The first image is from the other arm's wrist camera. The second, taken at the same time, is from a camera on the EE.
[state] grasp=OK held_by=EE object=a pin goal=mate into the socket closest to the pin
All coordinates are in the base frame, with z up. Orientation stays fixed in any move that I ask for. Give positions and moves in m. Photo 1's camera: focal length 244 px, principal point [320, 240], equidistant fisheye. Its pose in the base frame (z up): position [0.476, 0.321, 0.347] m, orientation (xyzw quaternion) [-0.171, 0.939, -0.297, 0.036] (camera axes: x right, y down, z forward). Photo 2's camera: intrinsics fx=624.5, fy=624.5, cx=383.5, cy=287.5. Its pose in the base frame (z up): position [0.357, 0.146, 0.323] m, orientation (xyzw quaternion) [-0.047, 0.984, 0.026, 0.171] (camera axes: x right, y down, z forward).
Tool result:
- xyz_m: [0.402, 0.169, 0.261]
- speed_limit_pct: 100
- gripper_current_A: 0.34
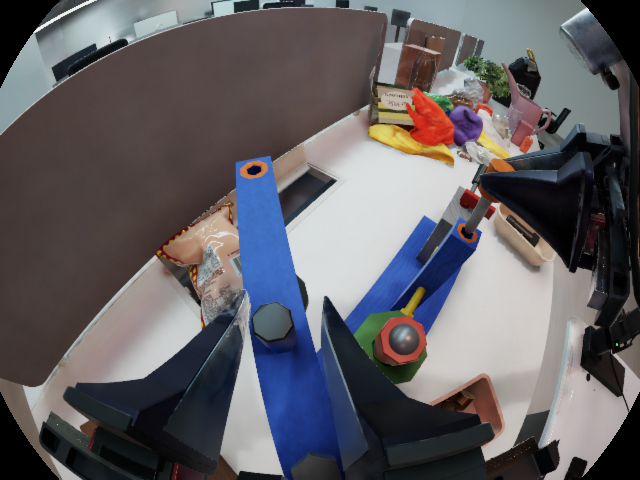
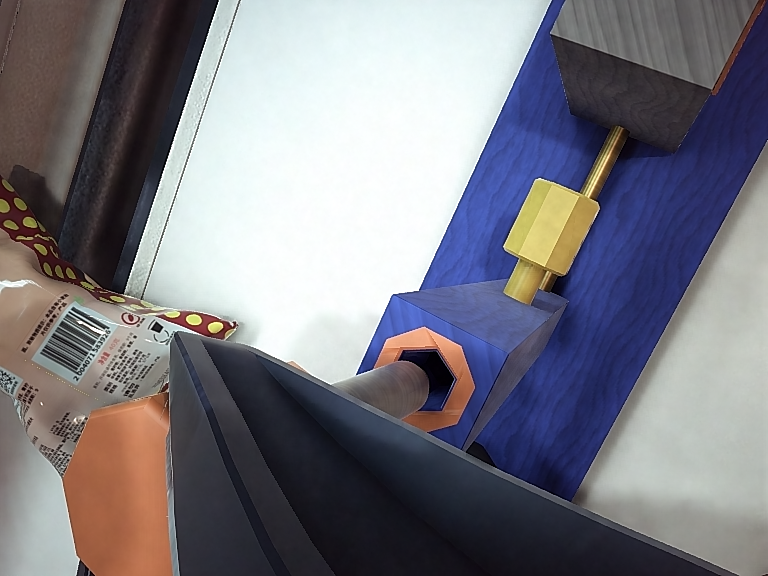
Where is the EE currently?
[0.402, 0.169, 0.261]
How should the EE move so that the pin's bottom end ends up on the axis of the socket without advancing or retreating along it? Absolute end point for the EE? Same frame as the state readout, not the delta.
[0.401, 0.169, 0.261]
